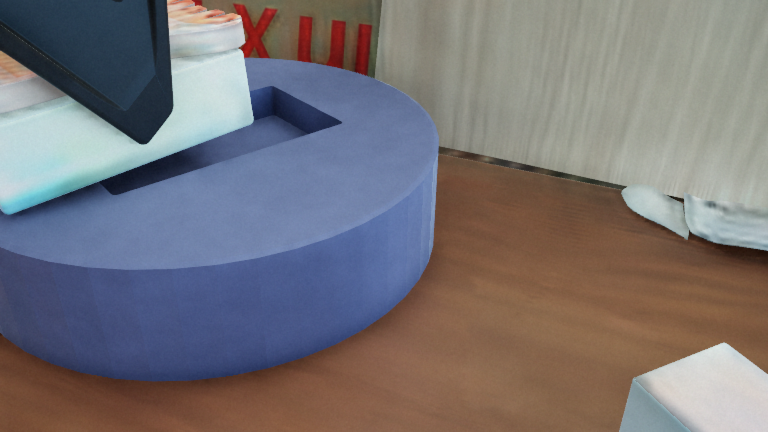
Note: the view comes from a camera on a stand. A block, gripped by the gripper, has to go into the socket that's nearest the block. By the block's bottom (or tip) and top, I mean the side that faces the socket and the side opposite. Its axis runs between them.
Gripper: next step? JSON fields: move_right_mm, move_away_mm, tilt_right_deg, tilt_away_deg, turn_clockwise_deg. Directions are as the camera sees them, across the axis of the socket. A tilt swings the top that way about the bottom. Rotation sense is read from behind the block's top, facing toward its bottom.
{"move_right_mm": 24.7, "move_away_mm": 6.5, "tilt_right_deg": 4, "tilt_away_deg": 2, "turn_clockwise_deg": 1}

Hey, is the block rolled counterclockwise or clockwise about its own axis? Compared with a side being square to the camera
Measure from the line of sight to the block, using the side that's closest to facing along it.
counterclockwise

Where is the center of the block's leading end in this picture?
[114, 142]

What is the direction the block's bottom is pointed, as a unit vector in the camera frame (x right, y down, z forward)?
[0.04, 0.83, 0.56]

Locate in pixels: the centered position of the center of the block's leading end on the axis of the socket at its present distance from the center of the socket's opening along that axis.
[204, 122]

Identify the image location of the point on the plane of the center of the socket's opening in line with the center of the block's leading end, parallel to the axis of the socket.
[116, 152]
